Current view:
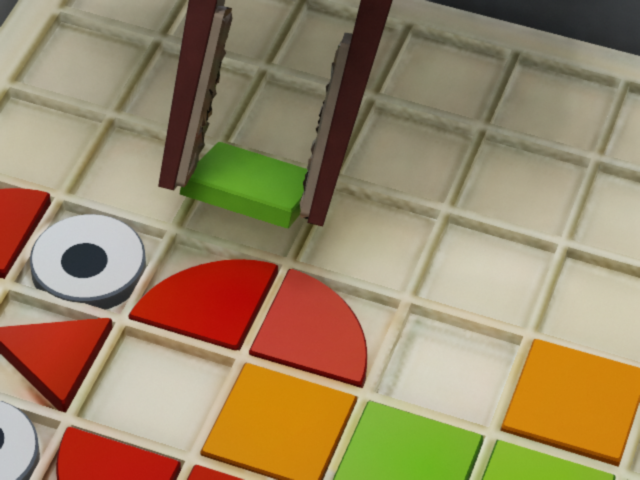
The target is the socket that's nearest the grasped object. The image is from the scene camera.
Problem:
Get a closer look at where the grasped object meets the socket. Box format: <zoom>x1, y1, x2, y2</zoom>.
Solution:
<zoom>140, 90, 400, 350</zoom>
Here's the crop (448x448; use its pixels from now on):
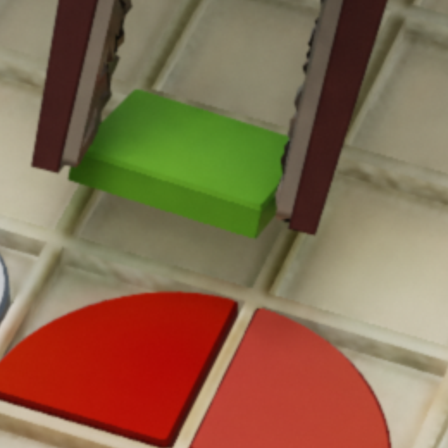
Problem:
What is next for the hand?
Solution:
Swing the grasped object's rear end 12° left and 24° toward the camera, pivoting on its bottom. Turn it 2° clockwise, as seen from its rear end. Shift the grasped object 1.0 mm right and 5.4 mm away from the camera. Then guide it straight in.
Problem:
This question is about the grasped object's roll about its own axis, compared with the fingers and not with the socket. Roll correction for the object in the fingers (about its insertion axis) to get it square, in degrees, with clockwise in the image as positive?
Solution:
-10°
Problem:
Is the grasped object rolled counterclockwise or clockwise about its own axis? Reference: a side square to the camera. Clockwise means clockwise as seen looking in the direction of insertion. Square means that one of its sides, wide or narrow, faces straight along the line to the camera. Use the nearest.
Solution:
Clockwise
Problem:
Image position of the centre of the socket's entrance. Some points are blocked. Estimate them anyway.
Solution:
(197, 192)
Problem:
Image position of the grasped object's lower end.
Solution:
(189, 176)
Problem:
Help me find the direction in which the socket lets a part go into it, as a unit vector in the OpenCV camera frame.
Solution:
[-0.02, 0.67, 0.75]
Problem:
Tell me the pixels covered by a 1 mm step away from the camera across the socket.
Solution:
5.4
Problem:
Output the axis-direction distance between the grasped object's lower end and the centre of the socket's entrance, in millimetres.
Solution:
8.9 mm
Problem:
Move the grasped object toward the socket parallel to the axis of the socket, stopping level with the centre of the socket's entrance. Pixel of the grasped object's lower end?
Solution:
(190, 222)
